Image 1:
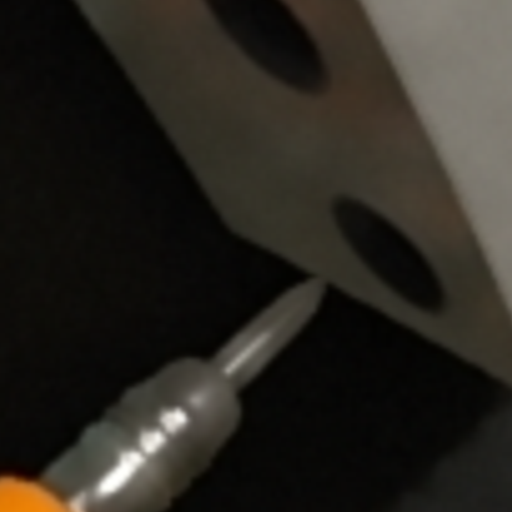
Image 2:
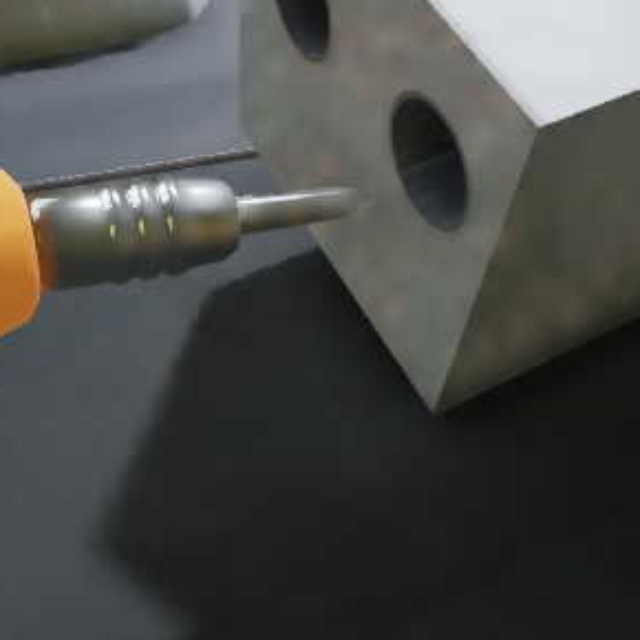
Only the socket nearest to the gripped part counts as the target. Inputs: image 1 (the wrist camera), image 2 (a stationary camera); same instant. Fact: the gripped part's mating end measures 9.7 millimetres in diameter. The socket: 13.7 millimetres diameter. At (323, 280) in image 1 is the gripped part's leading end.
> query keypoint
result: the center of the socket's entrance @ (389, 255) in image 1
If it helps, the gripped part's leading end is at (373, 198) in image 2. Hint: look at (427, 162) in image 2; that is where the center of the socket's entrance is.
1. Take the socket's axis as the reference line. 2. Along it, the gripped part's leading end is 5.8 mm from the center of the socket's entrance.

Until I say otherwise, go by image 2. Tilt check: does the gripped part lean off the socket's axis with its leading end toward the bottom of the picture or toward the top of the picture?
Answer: Down

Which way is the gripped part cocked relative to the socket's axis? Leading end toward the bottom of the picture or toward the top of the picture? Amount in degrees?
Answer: Down, 12°

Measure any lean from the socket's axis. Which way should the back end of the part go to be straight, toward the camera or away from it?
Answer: Away from the camera, by 3°.
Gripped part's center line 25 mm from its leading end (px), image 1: (143, 452)
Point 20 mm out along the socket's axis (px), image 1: (241, 400)
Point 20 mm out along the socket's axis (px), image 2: (254, 228)
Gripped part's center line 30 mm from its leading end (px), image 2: (83, 236)
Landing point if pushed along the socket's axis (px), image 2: (419, 180)
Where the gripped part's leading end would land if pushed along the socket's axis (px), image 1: (364, 240)
